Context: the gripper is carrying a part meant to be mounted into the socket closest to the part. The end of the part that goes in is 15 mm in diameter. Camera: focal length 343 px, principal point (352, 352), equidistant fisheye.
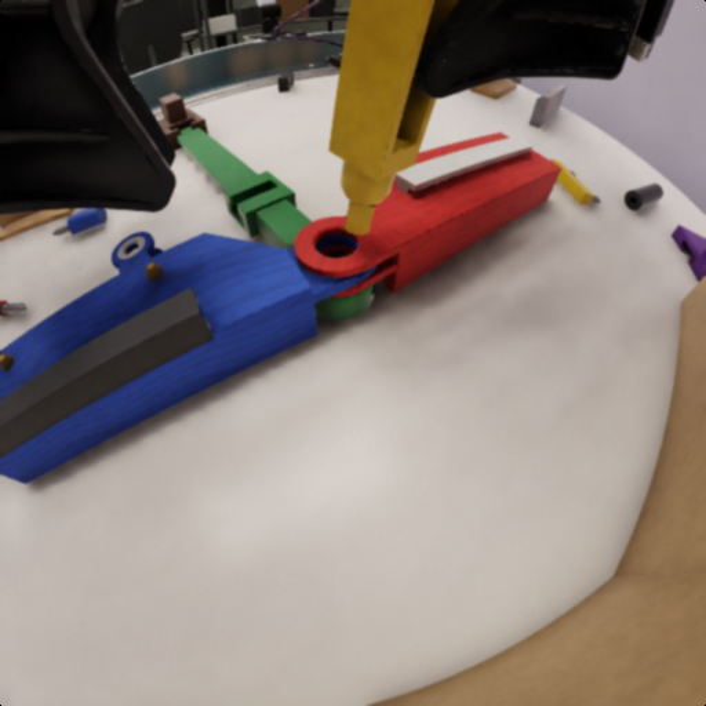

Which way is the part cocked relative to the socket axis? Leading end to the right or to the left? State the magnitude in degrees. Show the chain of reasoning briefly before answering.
Leading end at (357, 224)
50 mm back along its center line: (383, 108)
If it were straight, that would be at (361, 102)
The difference has a component of 21.5 px to the right
At about 3.34 px/mm, that's 21.5 / 3.34 = 6.4 mm
Its top leans asin(6.4 / 50) = 7° that way, so its leading end points to the left
Answer: 7 deg left

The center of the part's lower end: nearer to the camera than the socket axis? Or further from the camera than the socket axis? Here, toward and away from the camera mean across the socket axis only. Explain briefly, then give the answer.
Leading end at (357, 224), socket at (336, 241)
Gap along the axis ≈ 10.3 mm
Pushed straight in, it lands at (356, 243)
Its miss has a component of 2.2 px nearer to the camera
Scale that way ≈ 1.56 px/mm
Offset = 2.2 / 1.56 = 1.4 mm
Answer: nearer

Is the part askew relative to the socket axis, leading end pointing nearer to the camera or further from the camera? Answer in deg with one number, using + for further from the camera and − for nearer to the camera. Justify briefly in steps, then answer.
Leading end at (357, 224)
50 mm back along its center line: (383, 108)
If it were straight, that would be at (361, 102)
The difference has a component of 3.6 px nearer to the camera
At about 0.98 px/mm, that's 3.6 / 0.98 = 3.7 mm
Its top leans asin(3.7 / 50) = 4° that way, so its leading end points further from the camera
Answer: 4
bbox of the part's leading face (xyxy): [345, 211, 367, 237]
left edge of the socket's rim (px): (313, 241)
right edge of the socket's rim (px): (359, 241)
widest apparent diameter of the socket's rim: 46 px
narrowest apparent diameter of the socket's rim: 30 px
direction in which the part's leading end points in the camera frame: [-0.15, 0.44, 0.89]
